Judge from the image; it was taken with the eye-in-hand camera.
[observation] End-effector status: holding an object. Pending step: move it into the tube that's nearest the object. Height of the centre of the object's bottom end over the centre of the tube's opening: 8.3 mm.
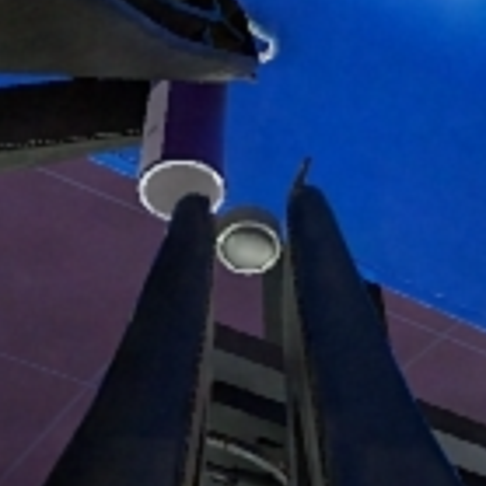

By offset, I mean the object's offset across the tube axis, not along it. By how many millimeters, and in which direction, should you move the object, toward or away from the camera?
3 mm away from the camera

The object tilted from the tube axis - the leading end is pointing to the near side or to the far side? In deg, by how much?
9° to the far side

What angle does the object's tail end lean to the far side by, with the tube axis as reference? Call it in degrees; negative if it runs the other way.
-9

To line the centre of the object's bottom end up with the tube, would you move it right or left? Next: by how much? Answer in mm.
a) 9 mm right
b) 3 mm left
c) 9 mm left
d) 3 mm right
c

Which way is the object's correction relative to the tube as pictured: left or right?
Left

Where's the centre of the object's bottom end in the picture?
(248,230)

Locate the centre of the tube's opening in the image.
(182,191)

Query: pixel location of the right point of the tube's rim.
(220,192)

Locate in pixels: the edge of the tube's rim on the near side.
(182,163)

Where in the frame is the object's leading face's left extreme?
(215,228)

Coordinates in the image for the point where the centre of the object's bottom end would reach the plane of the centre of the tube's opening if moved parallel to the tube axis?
(248,179)

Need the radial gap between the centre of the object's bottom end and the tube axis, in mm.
10
